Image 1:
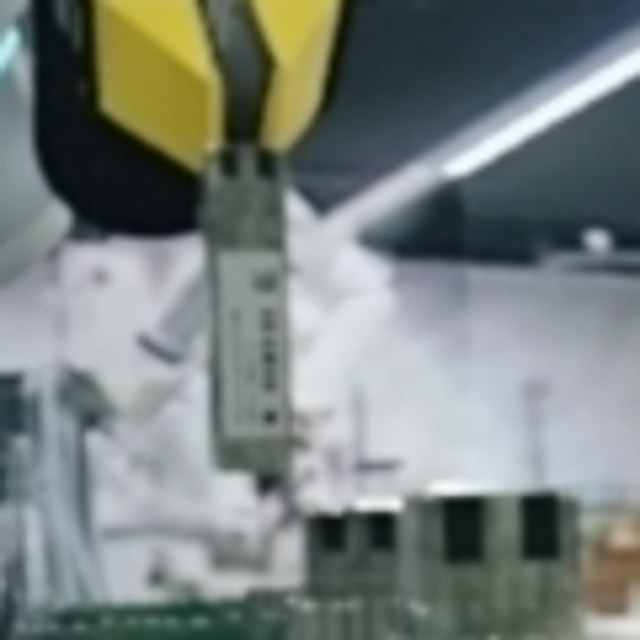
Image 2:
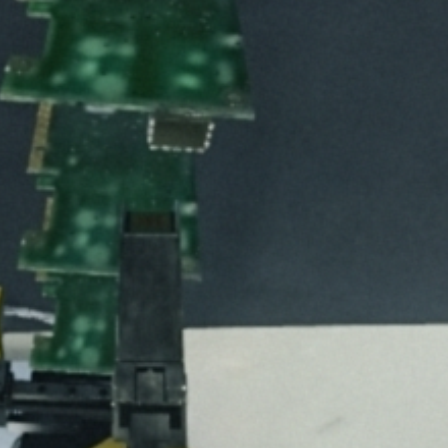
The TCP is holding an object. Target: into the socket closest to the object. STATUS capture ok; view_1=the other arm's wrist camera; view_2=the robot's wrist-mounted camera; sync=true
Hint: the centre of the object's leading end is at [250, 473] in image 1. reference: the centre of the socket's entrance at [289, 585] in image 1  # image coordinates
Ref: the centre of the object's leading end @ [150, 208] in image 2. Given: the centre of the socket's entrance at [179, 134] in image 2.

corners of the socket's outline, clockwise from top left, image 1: [248, 586], [325, 583], [332, 585], [252, 587]
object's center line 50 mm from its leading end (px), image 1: [243, 189]
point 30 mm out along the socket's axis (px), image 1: [283, 417]
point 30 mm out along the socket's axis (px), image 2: [183, 228]
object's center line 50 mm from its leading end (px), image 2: [150, 423]
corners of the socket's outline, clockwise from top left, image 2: [154, 117], [210, 122], [204, 150], [150, 146]
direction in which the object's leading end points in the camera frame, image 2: [0.02, -0.79, 0.61]
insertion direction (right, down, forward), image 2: [0.03, -0.76, 0.65]
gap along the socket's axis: 20 mm
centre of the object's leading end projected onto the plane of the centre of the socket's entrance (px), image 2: [150, 149]
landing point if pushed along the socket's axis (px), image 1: [255, 587]
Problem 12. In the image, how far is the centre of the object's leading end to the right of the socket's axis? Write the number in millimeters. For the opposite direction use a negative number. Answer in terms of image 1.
-6
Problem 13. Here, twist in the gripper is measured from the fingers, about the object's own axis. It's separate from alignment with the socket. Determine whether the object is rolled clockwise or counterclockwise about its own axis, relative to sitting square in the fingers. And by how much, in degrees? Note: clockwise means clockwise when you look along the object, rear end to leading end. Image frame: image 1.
counterclockwise, 3°
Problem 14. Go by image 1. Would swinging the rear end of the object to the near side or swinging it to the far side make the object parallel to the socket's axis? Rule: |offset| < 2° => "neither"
far side
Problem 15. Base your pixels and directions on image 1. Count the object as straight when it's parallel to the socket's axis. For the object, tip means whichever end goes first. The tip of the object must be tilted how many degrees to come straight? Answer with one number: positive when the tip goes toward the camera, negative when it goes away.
+3°
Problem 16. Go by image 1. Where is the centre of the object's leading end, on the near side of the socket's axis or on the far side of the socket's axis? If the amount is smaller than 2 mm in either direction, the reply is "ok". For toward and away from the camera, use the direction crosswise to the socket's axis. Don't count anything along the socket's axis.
near side
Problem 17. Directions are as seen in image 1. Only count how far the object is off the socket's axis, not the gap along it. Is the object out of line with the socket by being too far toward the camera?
Yes
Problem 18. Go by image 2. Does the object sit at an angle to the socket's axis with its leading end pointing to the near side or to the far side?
near side
